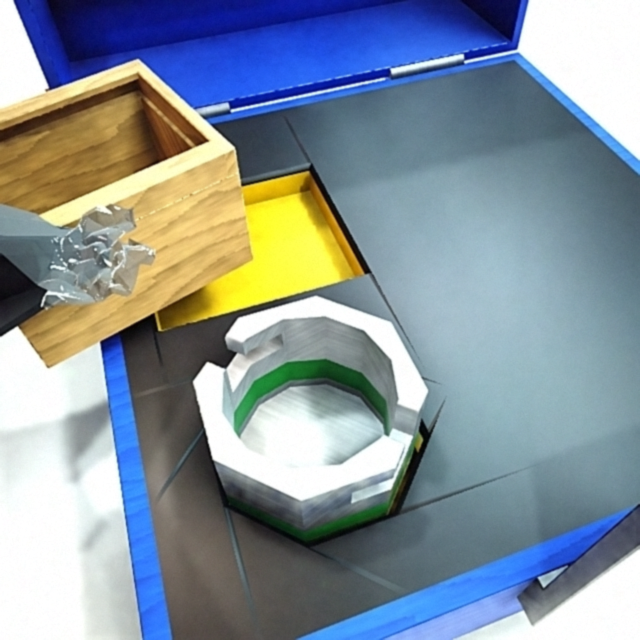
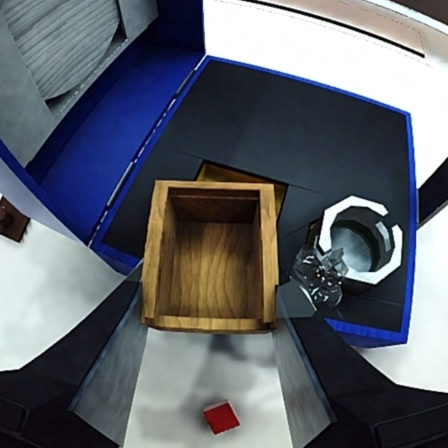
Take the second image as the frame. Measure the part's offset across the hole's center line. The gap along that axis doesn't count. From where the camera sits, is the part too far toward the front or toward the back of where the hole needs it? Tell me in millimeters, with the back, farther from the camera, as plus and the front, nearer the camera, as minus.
-32.2 mm
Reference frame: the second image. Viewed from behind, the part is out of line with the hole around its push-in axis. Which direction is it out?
Counterclockwise
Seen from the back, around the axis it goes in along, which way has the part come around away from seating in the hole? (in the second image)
Counterclockwise
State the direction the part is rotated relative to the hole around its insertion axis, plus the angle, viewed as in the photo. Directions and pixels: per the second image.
counterclockwise, 17°
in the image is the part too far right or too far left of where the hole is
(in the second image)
too far left
